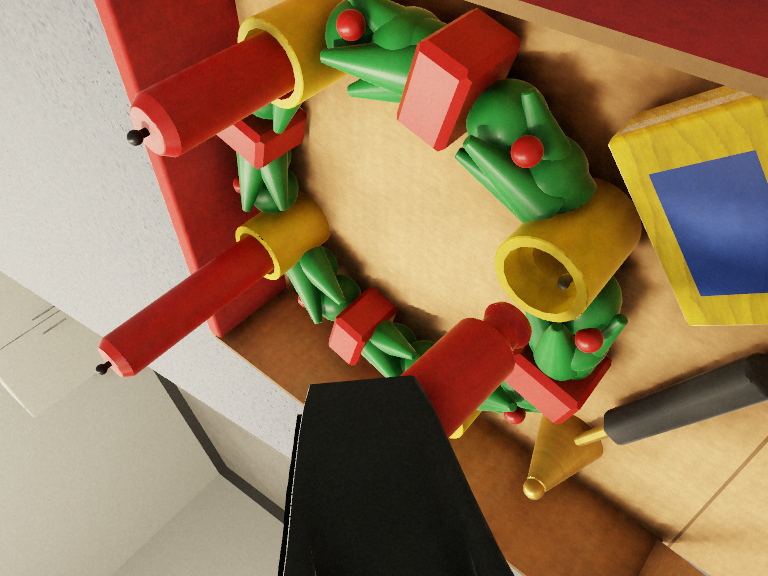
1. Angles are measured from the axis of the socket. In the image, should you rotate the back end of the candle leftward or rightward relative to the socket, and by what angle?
Rightward, 3°

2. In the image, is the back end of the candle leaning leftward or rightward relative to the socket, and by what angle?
Leftward, 3°

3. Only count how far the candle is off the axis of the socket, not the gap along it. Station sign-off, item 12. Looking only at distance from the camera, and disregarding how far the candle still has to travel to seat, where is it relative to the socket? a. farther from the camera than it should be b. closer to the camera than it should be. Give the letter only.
a

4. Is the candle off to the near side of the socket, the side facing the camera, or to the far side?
far

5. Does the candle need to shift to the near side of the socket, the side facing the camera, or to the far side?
near

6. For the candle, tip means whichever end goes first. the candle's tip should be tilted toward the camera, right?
no

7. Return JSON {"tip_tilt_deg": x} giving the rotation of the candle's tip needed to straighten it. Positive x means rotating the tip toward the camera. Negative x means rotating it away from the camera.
{"tip_tilt_deg": -2}

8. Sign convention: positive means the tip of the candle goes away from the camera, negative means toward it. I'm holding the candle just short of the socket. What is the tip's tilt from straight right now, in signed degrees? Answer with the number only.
-2
